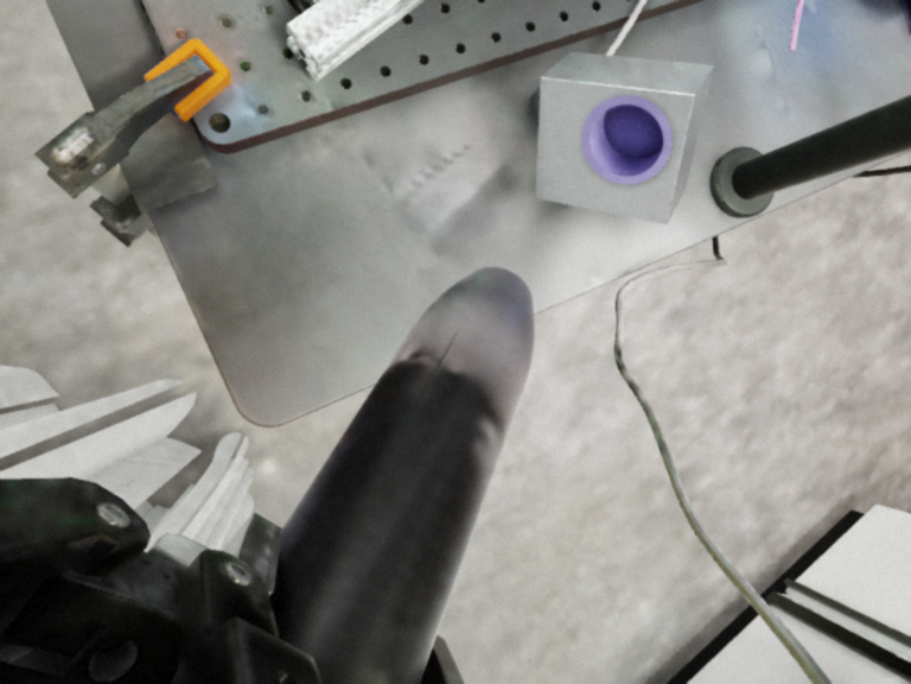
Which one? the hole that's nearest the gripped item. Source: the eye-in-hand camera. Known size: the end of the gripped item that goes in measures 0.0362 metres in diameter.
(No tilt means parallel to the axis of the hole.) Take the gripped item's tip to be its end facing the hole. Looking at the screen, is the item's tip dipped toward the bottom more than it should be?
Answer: Yes
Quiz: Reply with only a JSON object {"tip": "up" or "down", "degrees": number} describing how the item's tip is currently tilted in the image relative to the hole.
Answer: {"tip": "down", "degrees": 3}
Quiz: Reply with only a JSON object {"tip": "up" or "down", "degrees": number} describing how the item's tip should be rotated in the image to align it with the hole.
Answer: {"tip": "up", "degrees": 3}
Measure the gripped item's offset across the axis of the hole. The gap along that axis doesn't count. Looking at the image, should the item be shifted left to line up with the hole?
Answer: No
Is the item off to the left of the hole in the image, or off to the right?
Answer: It's off to the left.
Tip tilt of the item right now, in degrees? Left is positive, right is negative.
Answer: +9°
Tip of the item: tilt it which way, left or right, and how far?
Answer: 9° to the right
